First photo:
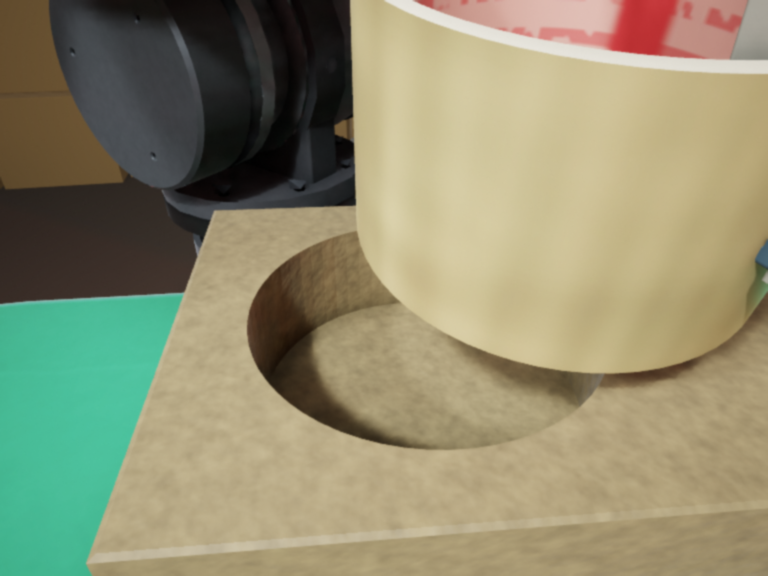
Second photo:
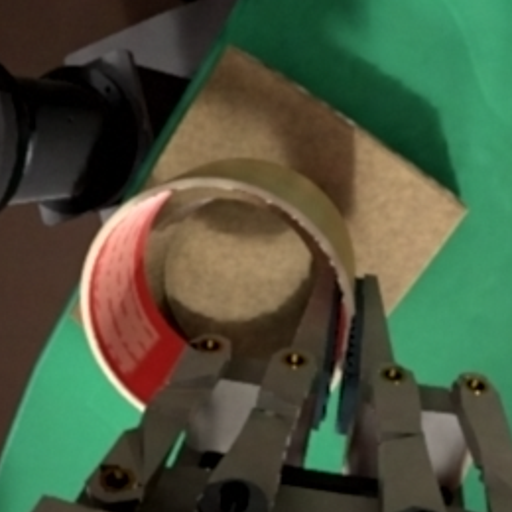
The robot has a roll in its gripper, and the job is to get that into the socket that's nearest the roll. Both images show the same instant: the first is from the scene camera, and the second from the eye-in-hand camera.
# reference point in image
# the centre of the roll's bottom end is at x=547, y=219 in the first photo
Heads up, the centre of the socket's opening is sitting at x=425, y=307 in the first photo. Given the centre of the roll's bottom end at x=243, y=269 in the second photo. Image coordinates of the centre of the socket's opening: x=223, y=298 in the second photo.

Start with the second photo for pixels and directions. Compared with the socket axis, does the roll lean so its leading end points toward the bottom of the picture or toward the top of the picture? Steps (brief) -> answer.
Leading end at x=243, y=269
30 mm back along its center line: x=224, y=297
If it were straight, that would be at x=212, y=287
The difference has a component of 9.3 px toward the bottom of the picture
At about 3.1 px/mm, that's 9.3 / 3.1 = 3.0 mm
Its rear end leans asin(3.0 / 30) = 6° that way, so its leading end points toward the top of the picture
Final answer: up

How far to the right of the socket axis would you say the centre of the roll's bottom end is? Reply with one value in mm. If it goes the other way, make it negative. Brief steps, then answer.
Leading end at x=243, y=269, socket at x=223, y=298
Gap along the axis ≈ 24.3 mm
Pushed straight in, it lands at x=262, y=257
Its miss has a component of 38.3 px to the right
Scale that way ≈ 2.33 px/mm
Offset = 38.3 / 2.33 = 16.4 mm
Final answer: 16.4

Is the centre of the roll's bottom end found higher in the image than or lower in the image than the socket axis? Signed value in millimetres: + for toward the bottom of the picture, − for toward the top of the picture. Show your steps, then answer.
Leading end at x=243, y=269, socket at x=223, y=298
Gap along the axis ≈ 24.3 mm
Pushed straight in, it lands at x=262, y=257
Its miss has a component of 43.6 px toward the top of the picture
Scale that way ≈ 2.39 px/mm
Offset = 43.6 / 2.39 = 18.2 mm
Final answer: -18.2

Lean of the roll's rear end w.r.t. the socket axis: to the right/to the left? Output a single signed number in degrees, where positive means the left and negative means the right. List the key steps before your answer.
Leading end at x=243, y=269
30 mm back along its center line: x=224, y=297
If it were straight, that would be at x=212, y=287
The difference has a component of 12.0 px to the right
At about 3.0 px/mm, that's 12.0 / 3.0 = 4.0 mm
Its rear end leans asin(4.0 / 30) = 8° that way, so its leading end points to the left
Final answer: -8
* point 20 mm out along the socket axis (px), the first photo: x=430, y=234
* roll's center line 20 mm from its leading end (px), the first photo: x=571, y=133
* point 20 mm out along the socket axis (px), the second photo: x=205, y=310
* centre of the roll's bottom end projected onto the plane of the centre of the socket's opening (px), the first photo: x=529, y=311

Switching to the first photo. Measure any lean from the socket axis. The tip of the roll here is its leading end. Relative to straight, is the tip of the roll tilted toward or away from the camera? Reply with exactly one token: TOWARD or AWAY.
AWAY

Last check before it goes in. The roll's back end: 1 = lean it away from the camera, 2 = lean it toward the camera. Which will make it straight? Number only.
1
